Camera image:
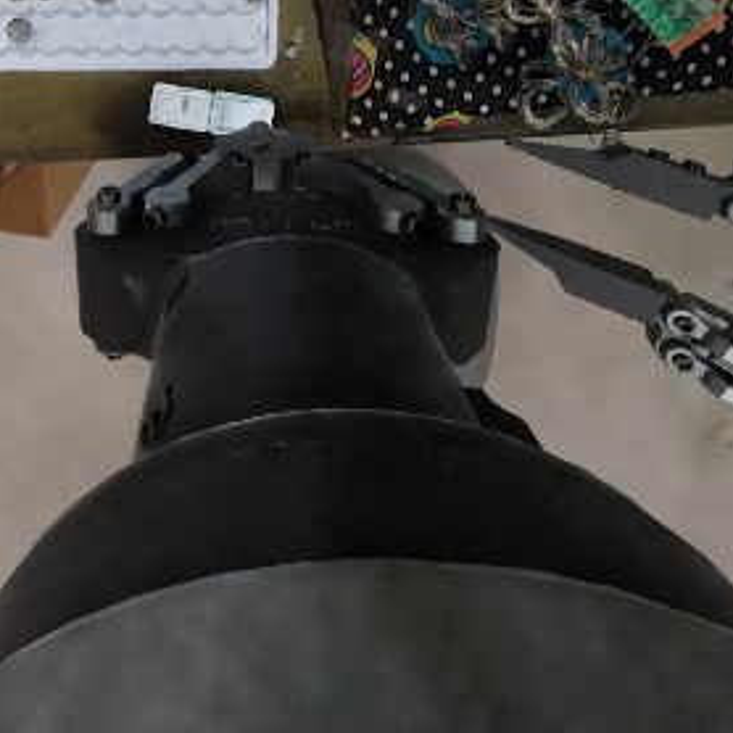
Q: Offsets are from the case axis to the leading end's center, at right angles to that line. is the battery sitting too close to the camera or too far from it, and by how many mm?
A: too far from the camera, 2.7 mm
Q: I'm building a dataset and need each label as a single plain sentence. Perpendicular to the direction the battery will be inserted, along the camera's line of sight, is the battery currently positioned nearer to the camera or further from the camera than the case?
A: It is positioned further from the camera.
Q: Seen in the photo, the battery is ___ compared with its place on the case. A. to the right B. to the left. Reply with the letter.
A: A
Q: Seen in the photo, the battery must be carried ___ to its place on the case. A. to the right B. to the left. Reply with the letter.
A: B
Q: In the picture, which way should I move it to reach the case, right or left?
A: left
